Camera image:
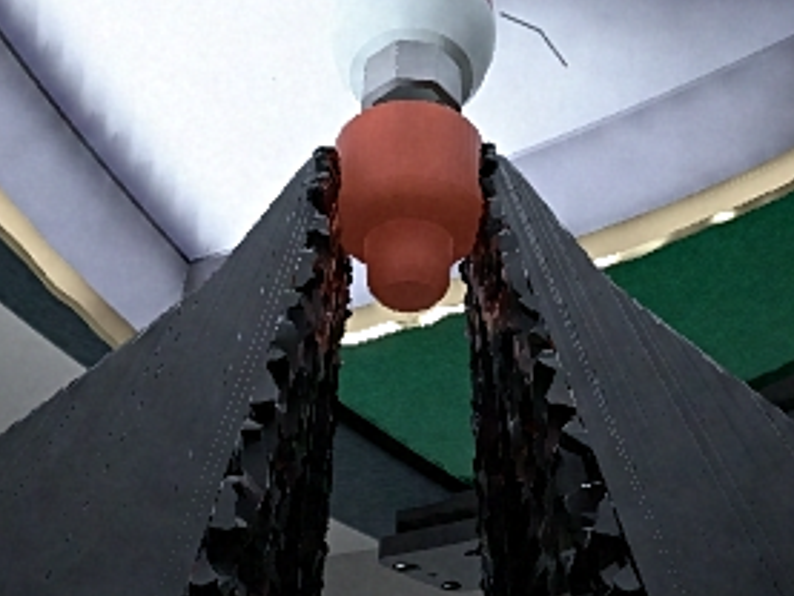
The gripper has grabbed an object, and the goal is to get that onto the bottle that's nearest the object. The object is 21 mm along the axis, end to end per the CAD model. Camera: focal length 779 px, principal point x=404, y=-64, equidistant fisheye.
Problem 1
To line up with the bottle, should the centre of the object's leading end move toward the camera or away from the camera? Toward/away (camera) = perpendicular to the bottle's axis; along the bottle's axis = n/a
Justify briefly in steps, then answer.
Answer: Leading end at x=409, y=153, bottle at x=410, y=119
Gap along the axis ≈ 9.2 mm
Pushed straight on, it lands at x=409, y=108
Its miss has a component of 11.6 px toward the camera
Scale that way ≈ 5.75 px/mm
Offset = 11.6 / 5.75 = 2.0 mm
Final answer: Away
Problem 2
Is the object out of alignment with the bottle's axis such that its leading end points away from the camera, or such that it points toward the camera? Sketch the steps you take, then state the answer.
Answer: If it were straight, the object would be seen about 42° from end-on
It's seen about 48° from end-on
Its tail end leans 48 - 42 = 6° away from the camera, so its leading end points toward the camera
Final answer: Toward
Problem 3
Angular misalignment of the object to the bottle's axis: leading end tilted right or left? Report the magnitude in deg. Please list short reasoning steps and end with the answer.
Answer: Leading end at x=409, y=153
20 mm back along its center line: x=408, y=289
If it were straight, that would be at x=408, y=278
The difference has a component of 0.2 px right
At about 9.52 px/mm, that's 0.2 / 9.52 = 0.0 mm
Its tail end leans asin(0.0 / 20) = 0° that way
Final answer: 0°
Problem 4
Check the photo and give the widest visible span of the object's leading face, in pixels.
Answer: 153 px
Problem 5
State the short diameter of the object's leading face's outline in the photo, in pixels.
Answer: 102 px
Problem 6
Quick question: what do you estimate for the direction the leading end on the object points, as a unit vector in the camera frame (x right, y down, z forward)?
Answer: [0.01, -0.52, 0.85]
